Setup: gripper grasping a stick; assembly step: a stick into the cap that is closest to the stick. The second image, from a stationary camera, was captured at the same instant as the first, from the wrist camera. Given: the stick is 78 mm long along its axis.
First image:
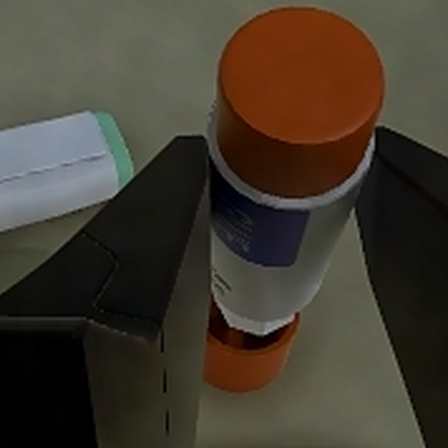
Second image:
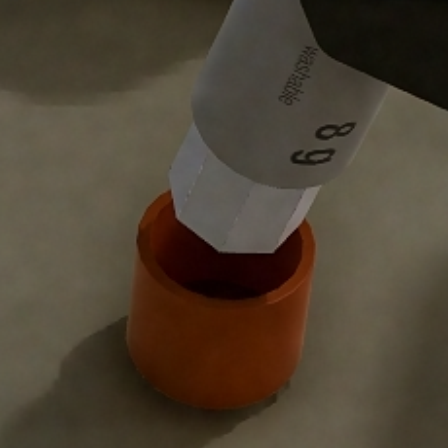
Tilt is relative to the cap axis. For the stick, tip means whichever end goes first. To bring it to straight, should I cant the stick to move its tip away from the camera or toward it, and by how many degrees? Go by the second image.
Tip toward the camera, 6°
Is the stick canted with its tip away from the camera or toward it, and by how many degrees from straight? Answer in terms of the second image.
Tip away from the camera, 6°
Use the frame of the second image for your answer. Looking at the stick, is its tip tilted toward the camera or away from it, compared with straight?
away
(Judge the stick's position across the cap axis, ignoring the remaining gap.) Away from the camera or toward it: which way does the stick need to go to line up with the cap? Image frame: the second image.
toward
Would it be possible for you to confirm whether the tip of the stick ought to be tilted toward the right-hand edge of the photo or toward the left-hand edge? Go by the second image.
It ought to be tilted toward the right-hand edge.
